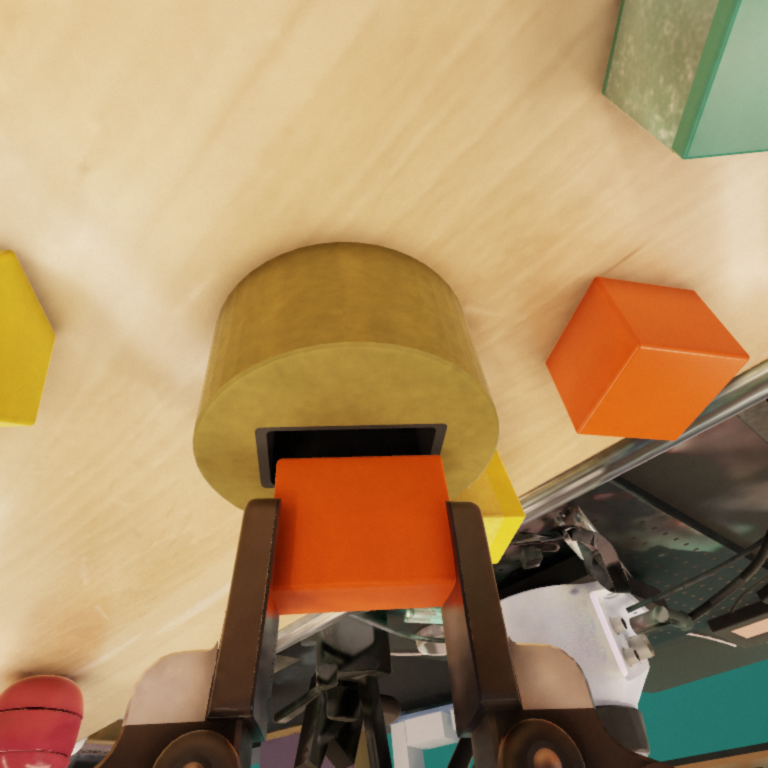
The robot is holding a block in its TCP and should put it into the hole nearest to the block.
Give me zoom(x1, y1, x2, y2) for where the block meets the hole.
zoom(230, 340, 550, 660)
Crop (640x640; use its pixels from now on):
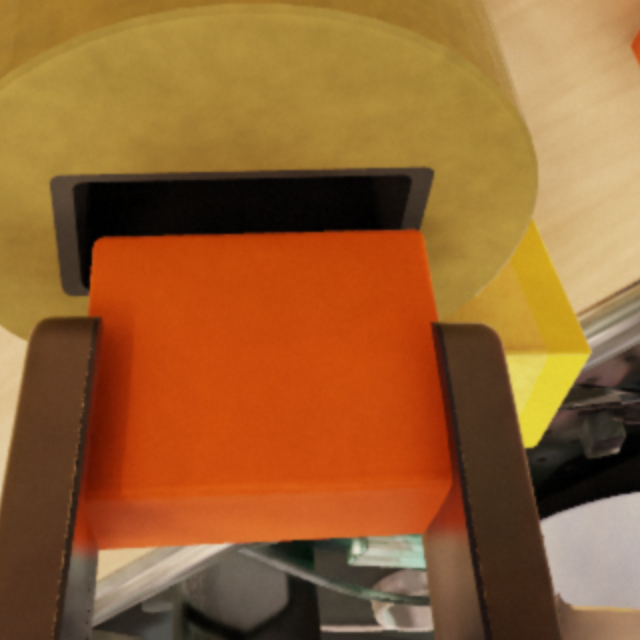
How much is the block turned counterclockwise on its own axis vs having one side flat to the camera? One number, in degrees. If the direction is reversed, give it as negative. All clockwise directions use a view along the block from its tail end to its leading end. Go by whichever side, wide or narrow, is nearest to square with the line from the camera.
-3
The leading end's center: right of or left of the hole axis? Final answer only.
Right
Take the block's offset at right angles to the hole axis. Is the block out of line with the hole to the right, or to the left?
right
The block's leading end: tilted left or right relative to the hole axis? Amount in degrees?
1 degree right
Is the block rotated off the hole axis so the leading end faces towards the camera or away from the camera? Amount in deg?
1 degree away
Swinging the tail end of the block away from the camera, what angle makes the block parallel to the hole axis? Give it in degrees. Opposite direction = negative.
1
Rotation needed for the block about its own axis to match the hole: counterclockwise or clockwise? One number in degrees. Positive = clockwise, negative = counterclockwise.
1
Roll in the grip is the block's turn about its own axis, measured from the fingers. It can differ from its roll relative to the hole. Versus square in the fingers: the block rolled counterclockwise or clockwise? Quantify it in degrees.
2 degrees counterclockwise
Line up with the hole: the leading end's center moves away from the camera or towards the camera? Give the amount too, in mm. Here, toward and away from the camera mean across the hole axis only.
2 mm towards
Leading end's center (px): (257, 278)
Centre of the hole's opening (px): (241, 234)
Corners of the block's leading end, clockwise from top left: (90, 233), (424, 225), (404, 317), (104, 327)
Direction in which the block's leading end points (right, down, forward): [-0.07, -0.70, 0.71]
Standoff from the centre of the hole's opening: 5 mm
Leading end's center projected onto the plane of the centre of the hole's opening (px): (255, 244)
